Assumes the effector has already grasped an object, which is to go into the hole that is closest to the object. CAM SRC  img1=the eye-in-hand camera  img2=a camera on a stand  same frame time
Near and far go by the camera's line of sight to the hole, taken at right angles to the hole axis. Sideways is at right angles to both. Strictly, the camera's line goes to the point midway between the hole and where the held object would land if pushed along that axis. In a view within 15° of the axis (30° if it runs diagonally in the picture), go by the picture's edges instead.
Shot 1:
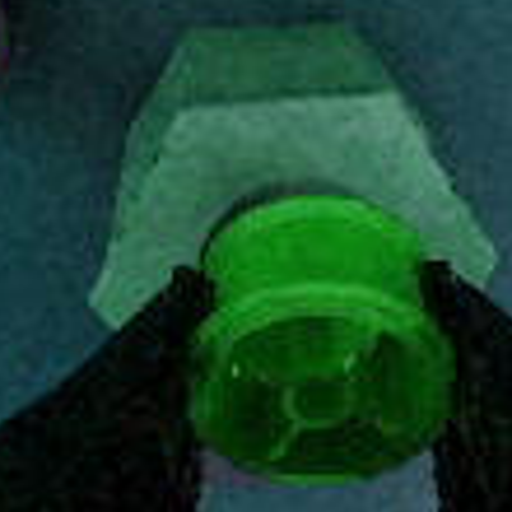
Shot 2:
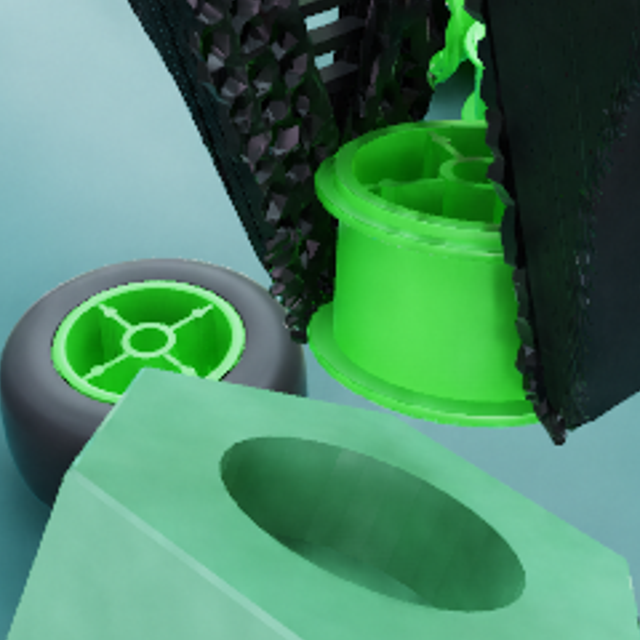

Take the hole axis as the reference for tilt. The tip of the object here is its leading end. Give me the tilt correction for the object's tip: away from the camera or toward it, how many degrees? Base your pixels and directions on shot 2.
Toward the camera, 13.4°
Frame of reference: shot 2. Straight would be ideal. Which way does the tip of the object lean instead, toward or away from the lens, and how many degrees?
Away from the lens, 13.4°
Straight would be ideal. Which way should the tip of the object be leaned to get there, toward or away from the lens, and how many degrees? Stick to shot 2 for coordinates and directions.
Toward the lens, 13.4°
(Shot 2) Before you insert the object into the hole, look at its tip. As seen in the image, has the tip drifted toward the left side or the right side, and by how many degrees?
The right side, 15.3 degrees
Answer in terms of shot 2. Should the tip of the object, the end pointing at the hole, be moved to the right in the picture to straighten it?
No
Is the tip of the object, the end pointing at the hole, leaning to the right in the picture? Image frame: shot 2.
Yes
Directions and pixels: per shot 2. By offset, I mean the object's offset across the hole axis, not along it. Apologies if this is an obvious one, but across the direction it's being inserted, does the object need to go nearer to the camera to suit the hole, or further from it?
nearer
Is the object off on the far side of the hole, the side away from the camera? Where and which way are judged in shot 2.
Yes
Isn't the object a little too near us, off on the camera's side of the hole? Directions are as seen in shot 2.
No
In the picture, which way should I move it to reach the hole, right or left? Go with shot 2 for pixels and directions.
left
